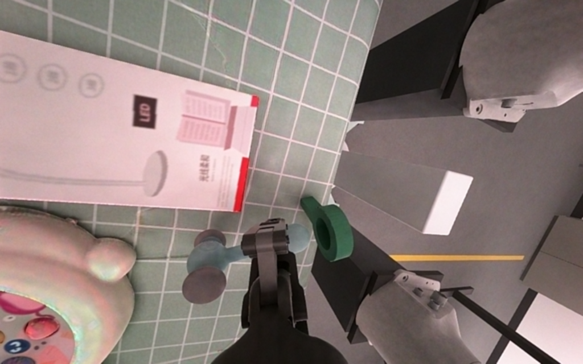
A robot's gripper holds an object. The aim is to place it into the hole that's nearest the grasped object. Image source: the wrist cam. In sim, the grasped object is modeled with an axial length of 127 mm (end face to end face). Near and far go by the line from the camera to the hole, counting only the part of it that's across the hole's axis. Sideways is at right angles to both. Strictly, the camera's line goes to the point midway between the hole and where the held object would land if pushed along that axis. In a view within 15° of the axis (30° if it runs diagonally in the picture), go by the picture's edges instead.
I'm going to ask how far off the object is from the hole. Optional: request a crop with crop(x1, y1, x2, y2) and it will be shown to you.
crop(200, 130, 360, 290)
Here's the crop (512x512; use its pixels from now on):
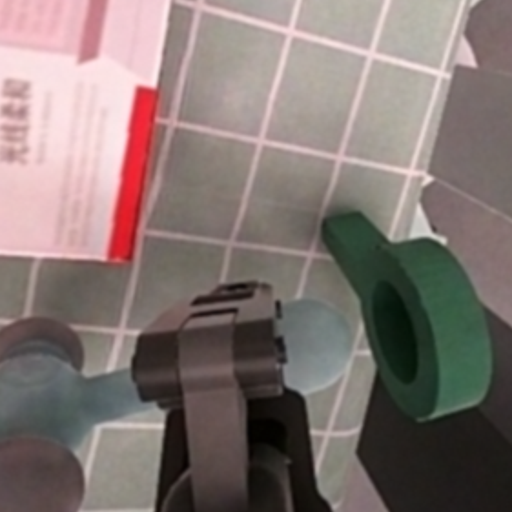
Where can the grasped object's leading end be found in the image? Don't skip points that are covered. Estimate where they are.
(350, 332)
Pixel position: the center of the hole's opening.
(393, 331)
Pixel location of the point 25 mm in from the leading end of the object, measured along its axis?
(284, 349)
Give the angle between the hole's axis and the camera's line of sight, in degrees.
68.4
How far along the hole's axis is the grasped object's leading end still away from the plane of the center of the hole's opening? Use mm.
14.1 mm
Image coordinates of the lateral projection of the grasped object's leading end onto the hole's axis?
(357, 340)
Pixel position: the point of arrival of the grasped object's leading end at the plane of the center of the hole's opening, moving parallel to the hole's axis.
(386, 323)
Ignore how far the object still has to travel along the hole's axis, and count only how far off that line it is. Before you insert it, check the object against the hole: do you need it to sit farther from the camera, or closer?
Closer
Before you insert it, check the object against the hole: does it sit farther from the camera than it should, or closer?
Farther
